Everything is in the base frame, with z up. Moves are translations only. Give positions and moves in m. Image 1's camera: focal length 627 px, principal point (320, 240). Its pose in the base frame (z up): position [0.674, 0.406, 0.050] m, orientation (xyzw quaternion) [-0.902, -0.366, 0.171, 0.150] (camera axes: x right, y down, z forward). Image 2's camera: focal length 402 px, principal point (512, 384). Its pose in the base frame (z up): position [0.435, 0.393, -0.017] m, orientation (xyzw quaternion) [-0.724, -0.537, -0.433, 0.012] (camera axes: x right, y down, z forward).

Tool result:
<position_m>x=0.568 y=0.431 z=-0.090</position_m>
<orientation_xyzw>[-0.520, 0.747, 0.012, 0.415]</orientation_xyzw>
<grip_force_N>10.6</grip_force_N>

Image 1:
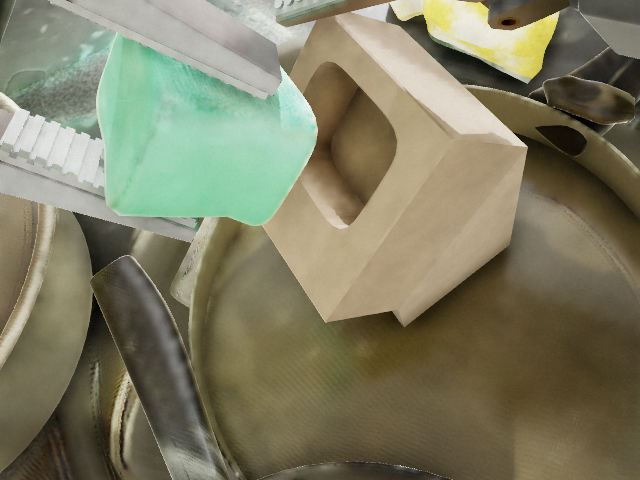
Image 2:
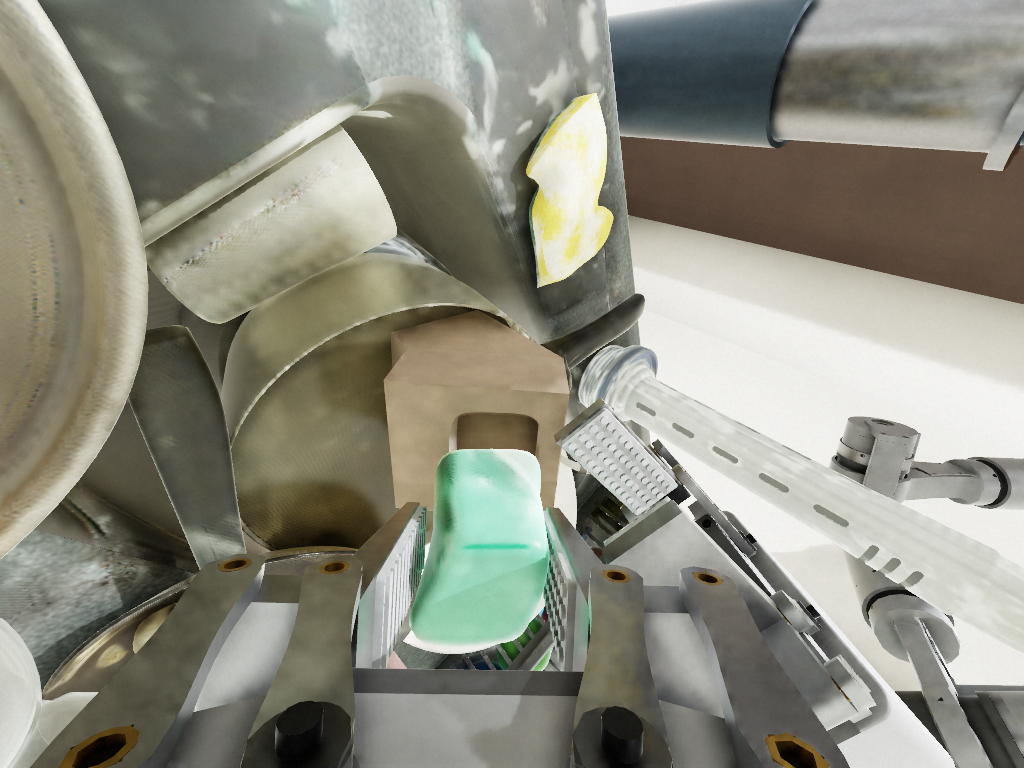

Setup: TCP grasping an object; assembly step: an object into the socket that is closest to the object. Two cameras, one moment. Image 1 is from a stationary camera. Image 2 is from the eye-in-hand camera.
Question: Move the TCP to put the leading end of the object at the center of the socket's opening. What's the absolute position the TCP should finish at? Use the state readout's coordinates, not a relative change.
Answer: x=0.575 y=0.450 z=-0.111
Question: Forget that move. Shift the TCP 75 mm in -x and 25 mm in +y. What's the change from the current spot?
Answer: x=-0.075 y=0.025 z=0.000
